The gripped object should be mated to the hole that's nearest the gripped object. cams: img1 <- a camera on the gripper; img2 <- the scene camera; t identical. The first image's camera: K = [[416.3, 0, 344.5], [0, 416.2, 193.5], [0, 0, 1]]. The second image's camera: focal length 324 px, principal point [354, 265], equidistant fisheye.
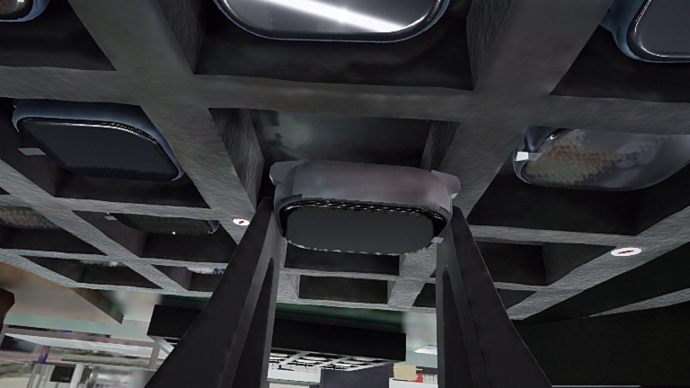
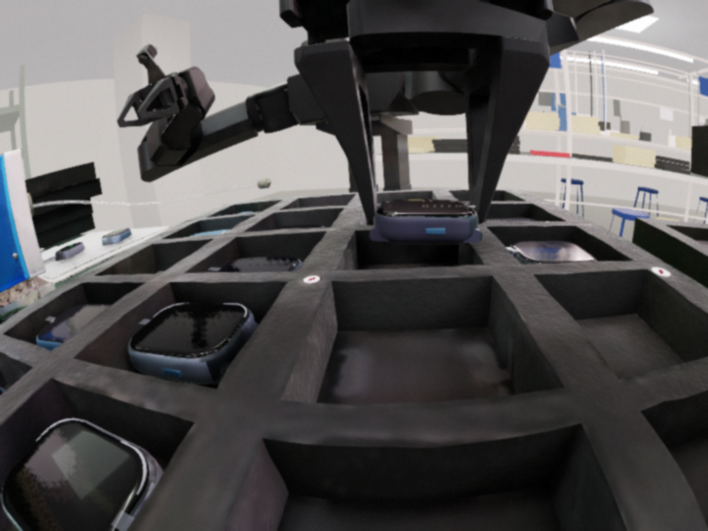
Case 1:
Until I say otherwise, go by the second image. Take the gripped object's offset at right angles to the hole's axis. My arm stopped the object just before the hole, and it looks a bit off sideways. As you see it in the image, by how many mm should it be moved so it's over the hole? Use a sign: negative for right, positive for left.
+8 mm
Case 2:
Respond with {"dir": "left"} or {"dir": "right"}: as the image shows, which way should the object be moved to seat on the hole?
{"dir": "left"}
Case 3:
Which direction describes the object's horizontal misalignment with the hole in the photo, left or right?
Right
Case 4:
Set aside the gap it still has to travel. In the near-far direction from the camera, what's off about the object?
It's too far from the camera.
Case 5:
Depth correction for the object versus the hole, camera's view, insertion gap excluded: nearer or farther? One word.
nearer
